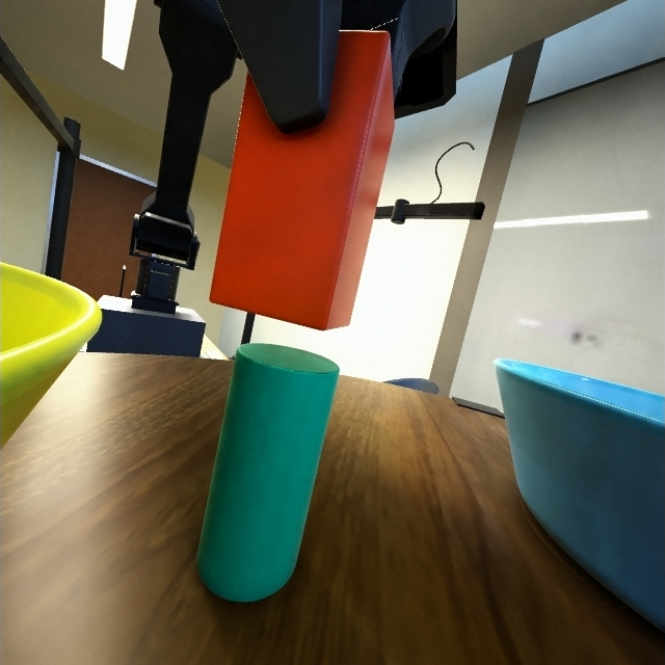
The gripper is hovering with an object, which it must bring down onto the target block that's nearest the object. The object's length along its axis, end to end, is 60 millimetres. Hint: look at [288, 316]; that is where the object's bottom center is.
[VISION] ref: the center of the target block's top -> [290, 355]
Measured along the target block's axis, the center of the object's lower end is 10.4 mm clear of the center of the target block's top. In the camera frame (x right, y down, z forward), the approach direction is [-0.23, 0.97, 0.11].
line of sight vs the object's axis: 84.7°
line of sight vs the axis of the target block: 77.6°
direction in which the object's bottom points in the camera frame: [-0.22, 0.97, 0.11]
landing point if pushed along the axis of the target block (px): [280, 352]
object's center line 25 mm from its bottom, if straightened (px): [308, 223]

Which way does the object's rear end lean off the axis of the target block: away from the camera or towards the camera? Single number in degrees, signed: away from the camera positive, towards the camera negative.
-0.4

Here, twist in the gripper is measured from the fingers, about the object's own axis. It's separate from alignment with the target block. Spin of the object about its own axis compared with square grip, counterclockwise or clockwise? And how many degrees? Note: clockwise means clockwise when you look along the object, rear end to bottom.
9.7° counterclockwise

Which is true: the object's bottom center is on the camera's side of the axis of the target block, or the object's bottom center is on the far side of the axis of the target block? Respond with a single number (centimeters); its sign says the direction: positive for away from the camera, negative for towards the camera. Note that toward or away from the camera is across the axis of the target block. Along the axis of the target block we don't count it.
0.14

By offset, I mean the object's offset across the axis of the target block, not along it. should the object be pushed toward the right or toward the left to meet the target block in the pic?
toward the right

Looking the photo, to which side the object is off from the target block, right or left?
Left

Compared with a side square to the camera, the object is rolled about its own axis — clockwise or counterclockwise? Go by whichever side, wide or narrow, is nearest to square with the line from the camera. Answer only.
clockwise
